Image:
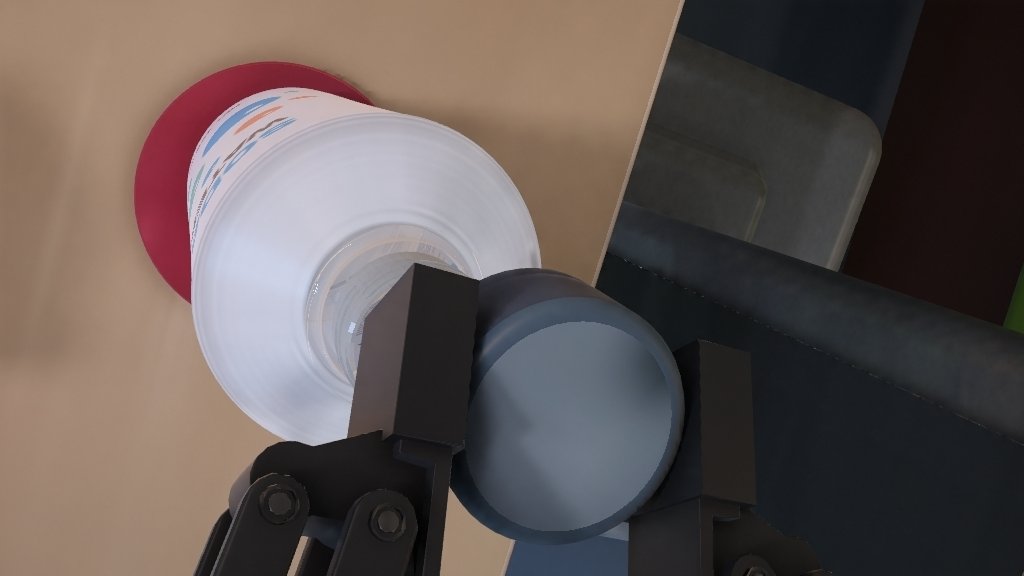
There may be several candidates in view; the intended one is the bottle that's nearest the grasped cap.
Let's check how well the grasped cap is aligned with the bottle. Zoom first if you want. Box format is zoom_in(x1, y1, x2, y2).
zoom_in(220, 76, 720, 576)
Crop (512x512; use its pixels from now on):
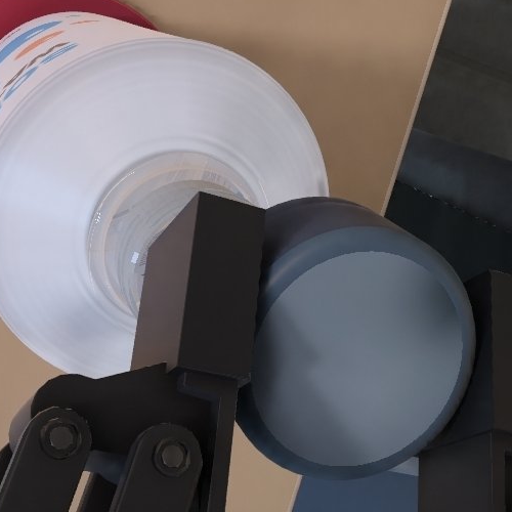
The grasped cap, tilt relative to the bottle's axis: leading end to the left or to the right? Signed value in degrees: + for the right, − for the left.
+1
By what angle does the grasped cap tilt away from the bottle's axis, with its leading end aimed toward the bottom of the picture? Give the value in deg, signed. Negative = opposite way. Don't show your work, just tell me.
+1
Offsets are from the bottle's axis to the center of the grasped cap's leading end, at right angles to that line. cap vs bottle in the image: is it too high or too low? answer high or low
high
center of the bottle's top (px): (211, 279)
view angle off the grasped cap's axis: 26°
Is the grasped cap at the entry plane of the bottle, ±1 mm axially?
no
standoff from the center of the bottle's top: 24.9 mm
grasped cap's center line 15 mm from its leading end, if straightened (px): (353, 354)
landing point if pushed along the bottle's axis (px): (256, 261)
